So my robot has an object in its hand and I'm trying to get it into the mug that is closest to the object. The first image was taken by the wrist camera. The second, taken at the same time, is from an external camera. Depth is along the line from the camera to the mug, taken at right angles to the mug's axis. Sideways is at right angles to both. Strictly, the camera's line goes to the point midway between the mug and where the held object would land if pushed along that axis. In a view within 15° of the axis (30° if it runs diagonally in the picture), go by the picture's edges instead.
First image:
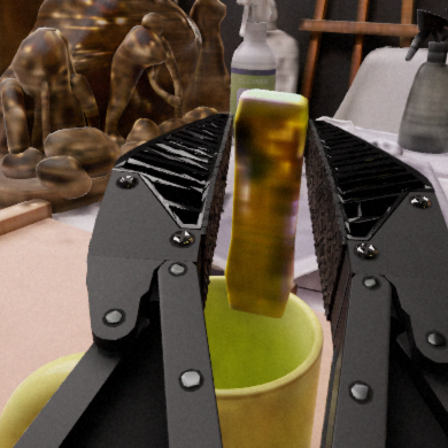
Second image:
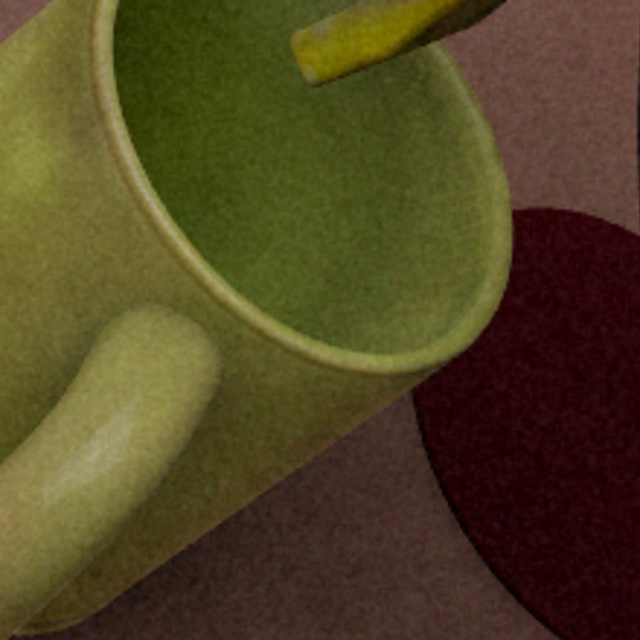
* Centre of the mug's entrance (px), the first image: (223, 323)
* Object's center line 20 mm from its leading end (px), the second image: (434, 8)
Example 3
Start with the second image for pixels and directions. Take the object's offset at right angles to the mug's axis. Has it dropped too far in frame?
No
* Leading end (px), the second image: (334, 48)
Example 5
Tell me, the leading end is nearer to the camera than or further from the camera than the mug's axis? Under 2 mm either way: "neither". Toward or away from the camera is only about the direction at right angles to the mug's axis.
Further
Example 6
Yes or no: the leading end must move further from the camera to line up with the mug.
No
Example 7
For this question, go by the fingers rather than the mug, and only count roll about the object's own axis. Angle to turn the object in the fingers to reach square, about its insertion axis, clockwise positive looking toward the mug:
-11°
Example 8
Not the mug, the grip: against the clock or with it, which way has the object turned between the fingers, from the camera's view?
with
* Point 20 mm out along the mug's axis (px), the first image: (224, 278)
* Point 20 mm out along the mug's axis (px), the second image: (395, 69)
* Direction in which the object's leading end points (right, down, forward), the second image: [-0.74, 0.25, 0.63]
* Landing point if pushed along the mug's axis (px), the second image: (323, 57)
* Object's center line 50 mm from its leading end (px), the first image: (264, 206)
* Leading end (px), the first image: (256, 308)
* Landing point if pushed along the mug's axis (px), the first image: (256, 314)
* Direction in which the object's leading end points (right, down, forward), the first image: [-0.04, 0.86, 0.51]
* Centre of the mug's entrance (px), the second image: (311, 133)
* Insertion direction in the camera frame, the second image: [-0.61, 0.43, 0.66]
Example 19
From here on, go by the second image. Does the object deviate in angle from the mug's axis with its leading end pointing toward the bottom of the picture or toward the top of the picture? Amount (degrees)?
Up, 12°
